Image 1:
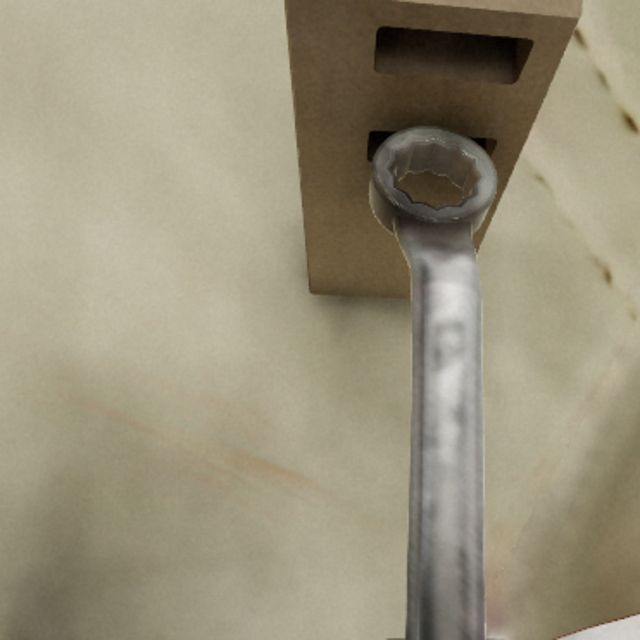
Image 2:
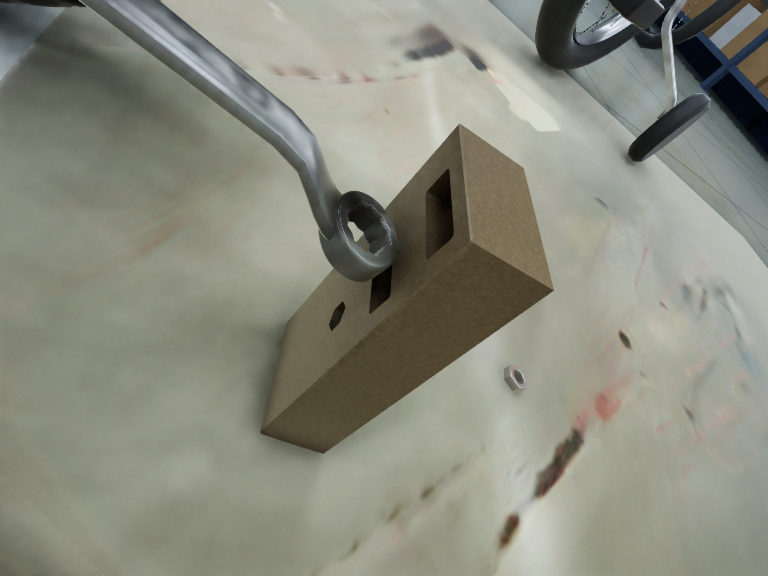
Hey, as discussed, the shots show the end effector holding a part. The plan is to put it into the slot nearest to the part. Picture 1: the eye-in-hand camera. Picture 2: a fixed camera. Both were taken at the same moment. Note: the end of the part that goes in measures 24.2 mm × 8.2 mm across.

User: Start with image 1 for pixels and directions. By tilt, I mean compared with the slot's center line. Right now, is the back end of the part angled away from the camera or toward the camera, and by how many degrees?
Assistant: Toward the camera, 8.4 degrees
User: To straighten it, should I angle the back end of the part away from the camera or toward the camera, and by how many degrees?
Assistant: Away from the camera, 8.4 degrees
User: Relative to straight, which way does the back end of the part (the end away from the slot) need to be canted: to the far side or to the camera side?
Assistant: Far side
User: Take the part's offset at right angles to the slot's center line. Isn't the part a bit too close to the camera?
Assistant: Yes
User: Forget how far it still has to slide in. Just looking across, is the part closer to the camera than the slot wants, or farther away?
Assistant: closer
